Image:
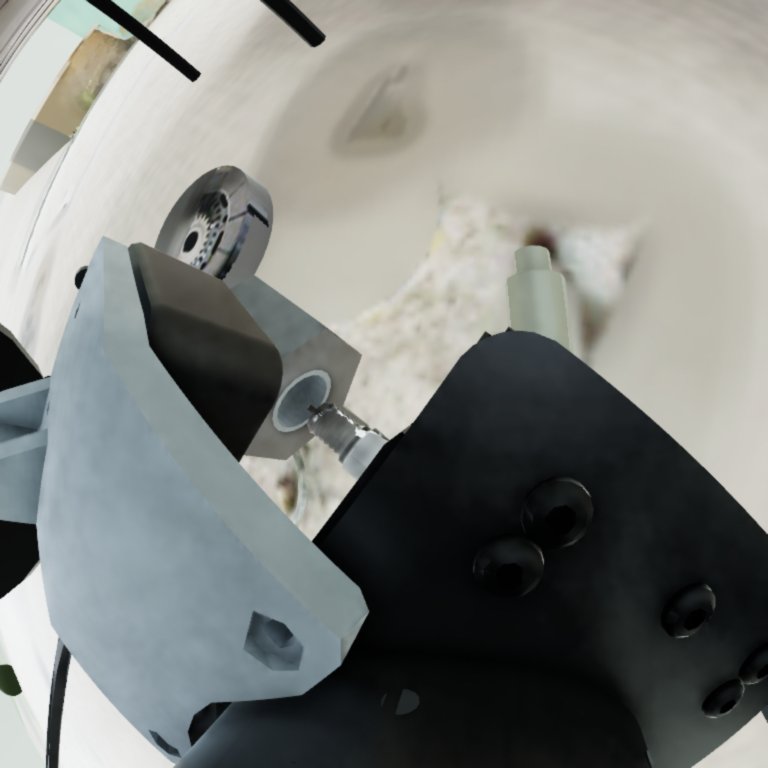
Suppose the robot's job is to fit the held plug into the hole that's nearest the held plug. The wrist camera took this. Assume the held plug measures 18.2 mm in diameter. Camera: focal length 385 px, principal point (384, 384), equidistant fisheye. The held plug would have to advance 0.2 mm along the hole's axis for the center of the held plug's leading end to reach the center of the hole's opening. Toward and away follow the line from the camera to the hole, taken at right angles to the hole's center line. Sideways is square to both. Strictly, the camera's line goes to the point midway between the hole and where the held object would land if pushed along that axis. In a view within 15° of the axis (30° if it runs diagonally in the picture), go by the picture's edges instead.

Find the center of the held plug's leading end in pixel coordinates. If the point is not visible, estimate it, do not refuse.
(308, 406)

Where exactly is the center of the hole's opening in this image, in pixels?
(302, 402)

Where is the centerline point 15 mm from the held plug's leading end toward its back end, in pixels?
(340, 432)

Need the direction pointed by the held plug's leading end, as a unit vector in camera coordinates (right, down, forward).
[-0.78, -0.60, 0.18]

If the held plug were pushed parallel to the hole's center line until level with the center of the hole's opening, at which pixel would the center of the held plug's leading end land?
(308, 405)

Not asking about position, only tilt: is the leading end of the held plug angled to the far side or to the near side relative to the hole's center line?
Near side

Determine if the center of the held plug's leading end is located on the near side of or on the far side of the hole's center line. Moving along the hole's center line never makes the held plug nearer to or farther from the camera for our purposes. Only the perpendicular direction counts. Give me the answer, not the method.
Far side

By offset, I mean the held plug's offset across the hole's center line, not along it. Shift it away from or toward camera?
Toward
